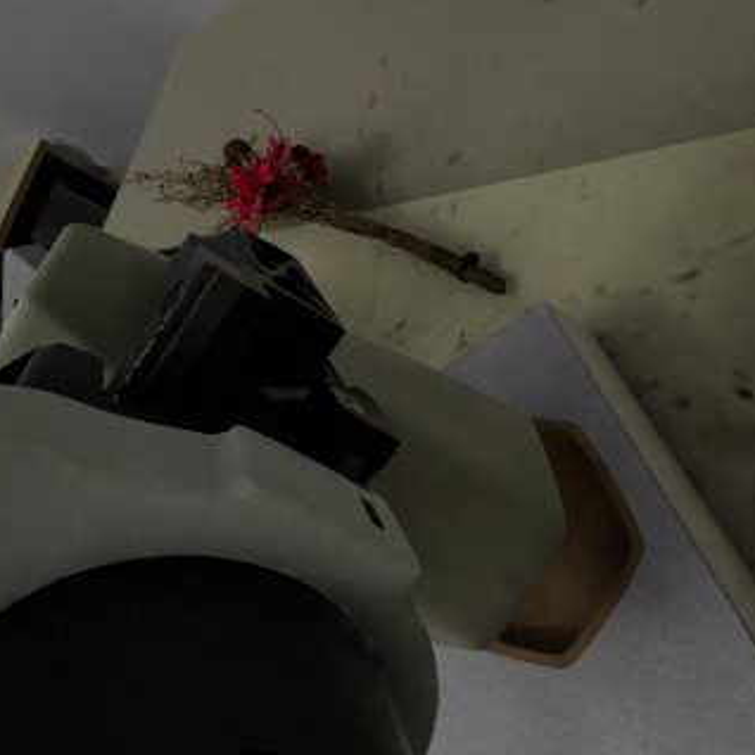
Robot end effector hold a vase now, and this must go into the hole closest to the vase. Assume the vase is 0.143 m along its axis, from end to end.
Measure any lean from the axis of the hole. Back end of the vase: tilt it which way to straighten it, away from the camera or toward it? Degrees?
Toward the camera, 15°

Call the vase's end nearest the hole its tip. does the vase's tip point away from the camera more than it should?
no

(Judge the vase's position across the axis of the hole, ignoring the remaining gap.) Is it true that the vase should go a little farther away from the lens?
Yes

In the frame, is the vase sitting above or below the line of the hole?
Below

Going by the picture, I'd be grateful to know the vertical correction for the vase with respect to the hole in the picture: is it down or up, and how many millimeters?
Up, 3.5 mm

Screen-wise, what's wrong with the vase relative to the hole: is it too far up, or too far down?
It's too far down on the screen.

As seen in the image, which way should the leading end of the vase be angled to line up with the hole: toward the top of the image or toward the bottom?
top
